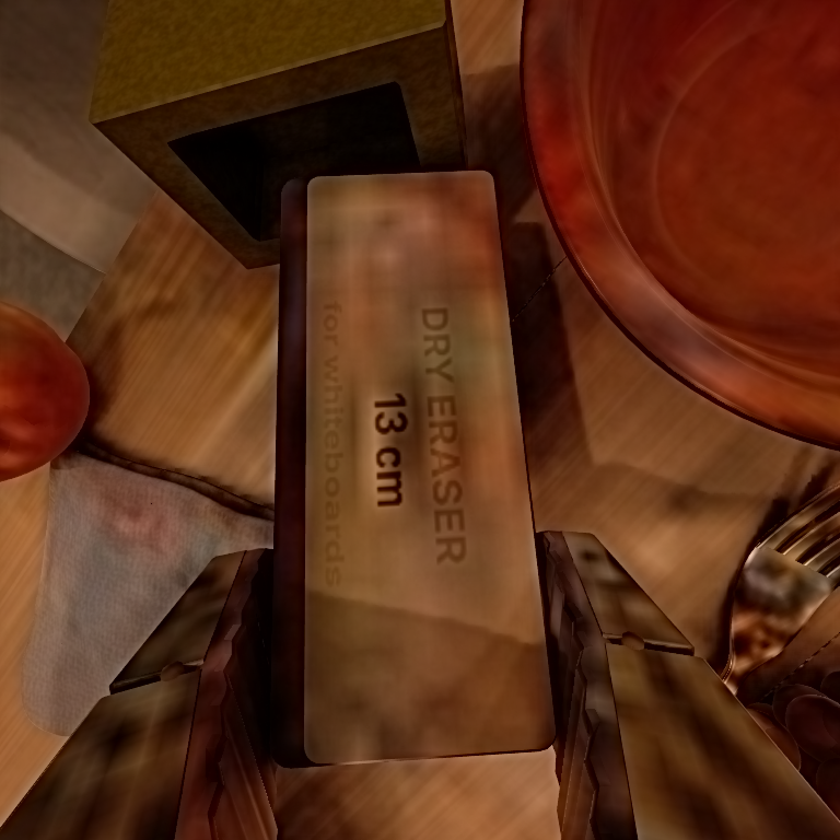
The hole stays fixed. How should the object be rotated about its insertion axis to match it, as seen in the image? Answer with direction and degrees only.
counterclockwise 13 degrees
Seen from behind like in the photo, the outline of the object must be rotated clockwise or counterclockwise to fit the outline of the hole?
counterclockwise
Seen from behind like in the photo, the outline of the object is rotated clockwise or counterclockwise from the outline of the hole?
clockwise
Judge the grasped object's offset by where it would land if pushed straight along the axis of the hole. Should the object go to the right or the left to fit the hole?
It should go to the left.
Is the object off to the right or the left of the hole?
It's off to the right.
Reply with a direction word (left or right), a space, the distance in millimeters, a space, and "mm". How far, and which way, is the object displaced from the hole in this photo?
right 21.6 mm
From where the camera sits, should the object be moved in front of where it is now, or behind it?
in front
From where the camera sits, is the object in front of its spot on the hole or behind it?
behind
